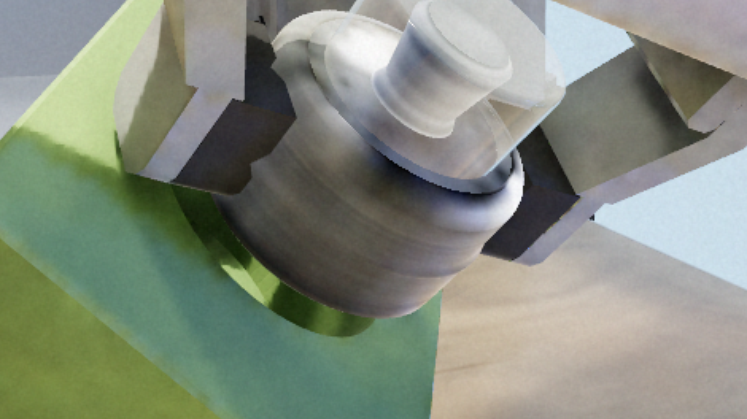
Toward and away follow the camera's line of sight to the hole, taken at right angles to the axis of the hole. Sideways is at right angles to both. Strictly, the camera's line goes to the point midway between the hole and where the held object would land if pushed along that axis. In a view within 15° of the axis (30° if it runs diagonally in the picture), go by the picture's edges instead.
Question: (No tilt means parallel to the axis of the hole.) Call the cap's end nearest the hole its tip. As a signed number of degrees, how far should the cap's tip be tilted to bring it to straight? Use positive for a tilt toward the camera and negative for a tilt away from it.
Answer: +8°
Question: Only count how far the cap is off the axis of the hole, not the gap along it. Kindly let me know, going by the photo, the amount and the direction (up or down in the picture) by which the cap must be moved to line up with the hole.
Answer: Up, 3.8 mm
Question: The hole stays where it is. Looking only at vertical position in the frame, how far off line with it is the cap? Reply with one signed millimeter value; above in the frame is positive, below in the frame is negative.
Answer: -3.8 mm
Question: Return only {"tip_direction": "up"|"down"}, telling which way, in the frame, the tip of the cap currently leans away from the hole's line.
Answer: {"tip_direction": "down"}
